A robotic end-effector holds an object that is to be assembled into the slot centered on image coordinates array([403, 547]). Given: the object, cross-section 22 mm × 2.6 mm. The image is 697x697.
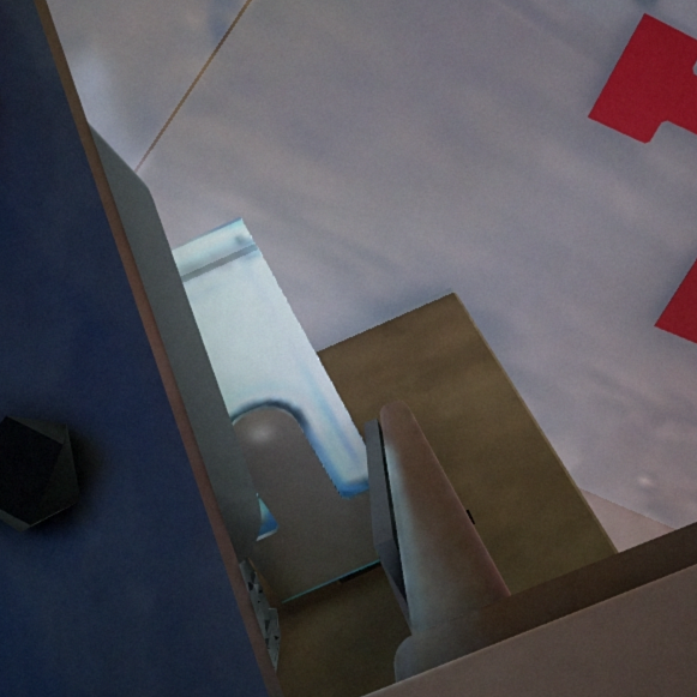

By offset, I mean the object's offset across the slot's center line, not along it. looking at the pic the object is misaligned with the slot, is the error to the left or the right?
to the left
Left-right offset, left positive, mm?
9 mm
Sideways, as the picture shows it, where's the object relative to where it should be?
Too far left
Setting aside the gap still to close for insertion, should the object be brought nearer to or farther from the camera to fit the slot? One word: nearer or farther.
farther
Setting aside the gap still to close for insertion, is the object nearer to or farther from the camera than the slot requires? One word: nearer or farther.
nearer
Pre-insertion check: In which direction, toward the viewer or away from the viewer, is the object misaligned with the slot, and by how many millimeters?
Toward the viewer, 2 mm
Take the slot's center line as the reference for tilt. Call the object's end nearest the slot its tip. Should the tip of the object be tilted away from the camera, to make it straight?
No
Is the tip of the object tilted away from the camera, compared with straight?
Yes
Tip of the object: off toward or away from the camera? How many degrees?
Away, 13°
